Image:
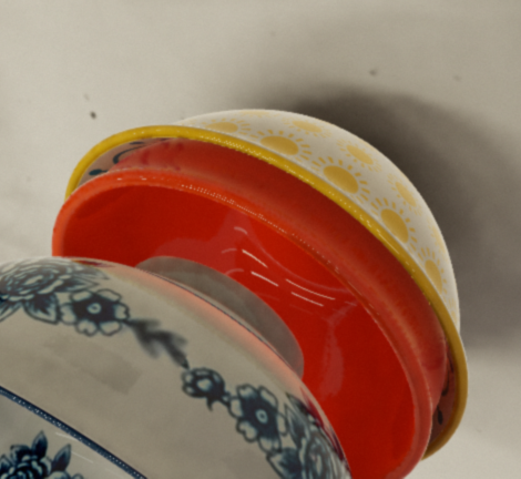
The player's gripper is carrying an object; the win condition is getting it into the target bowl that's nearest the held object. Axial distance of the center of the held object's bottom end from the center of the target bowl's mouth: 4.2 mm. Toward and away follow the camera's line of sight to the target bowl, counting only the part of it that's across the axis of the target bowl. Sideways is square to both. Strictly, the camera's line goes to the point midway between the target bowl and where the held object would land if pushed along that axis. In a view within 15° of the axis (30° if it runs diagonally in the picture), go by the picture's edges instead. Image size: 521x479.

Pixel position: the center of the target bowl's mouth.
[221, 349]
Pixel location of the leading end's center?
[219, 320]
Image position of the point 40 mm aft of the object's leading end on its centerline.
[127, 457]
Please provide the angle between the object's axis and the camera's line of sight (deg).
65 deg
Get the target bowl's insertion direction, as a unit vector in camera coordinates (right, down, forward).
[0.50, -0.63, 0.60]
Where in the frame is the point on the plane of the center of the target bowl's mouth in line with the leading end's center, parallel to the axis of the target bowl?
[227, 308]
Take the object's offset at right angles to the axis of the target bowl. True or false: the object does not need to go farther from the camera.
False
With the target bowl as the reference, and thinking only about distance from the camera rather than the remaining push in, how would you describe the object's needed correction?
Further from the camera
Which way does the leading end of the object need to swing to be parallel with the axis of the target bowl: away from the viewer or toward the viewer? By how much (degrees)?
Away, 8 deg
